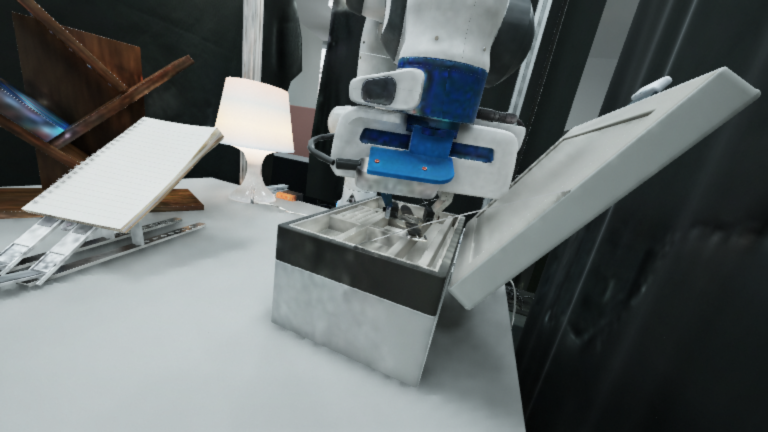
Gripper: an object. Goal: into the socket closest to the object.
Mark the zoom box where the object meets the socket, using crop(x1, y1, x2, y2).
crop(340, 130, 470, 260)
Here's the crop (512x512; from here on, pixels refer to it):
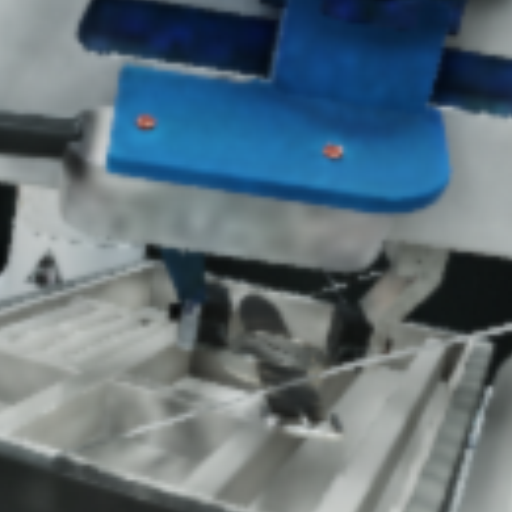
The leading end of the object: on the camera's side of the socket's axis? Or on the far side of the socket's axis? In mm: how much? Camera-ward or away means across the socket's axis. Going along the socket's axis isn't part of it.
Unclear from this view: probably between 9.0 mm to the camera's side and 11.0 mm to the far side. A closer look or another angle would help.
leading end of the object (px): [271, 371]
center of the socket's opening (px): [223, 366]
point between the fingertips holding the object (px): [274, 354]
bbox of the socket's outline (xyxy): [119, 331, 313, 410]
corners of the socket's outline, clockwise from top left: [119, 371], [194, 331], [313, 361], [259, 410]
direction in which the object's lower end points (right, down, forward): [-0.16, 0.95, 0.27]
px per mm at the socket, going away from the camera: 0.8
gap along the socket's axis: 2.9 mm
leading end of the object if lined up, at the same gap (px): [225, 357]
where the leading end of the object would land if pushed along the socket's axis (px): [269, 380]
